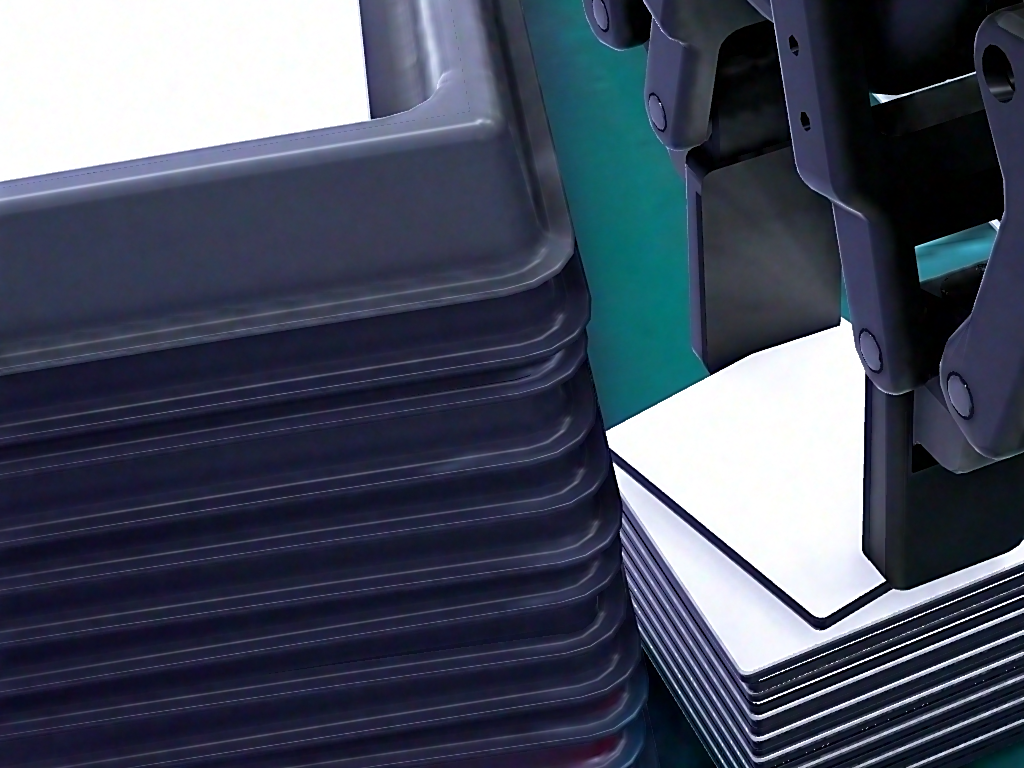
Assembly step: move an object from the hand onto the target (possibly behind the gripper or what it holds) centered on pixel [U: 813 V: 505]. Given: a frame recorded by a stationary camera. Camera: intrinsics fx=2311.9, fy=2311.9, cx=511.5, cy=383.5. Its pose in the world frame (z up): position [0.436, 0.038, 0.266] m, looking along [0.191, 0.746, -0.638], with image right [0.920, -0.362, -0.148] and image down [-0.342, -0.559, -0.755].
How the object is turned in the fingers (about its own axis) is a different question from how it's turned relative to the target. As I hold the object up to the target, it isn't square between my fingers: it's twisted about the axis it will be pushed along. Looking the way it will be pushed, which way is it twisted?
Counterclockwise
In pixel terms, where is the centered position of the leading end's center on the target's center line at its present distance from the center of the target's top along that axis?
[811, 483]
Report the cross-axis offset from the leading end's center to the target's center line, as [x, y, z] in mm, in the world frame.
[-3.4, -2.0, 0.0]
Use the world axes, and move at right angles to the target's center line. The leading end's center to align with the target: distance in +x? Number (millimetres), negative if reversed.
-3.4
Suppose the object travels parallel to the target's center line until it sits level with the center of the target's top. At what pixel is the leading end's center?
[828, 488]
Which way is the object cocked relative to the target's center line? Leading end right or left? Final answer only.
Left
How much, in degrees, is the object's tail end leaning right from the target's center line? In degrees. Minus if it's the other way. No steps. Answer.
5
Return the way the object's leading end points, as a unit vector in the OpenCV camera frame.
[0.06, 0.77, 0.63]
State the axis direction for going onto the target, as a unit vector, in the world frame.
[0.00, 0.00, -1.00]
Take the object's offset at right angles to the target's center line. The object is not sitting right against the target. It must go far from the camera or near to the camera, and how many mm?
Near to the camera, by 3.2 mm.
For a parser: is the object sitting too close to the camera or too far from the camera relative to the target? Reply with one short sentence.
It is too far from the camera.
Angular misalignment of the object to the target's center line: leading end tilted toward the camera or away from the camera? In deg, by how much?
Toward, 1 degree
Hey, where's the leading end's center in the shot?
[826, 466]
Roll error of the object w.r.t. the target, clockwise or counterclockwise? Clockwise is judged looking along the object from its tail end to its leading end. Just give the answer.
Counterclockwise
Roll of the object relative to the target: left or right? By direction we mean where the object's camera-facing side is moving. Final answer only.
Right
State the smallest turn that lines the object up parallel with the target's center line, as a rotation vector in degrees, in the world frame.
[-1, -5, 0]
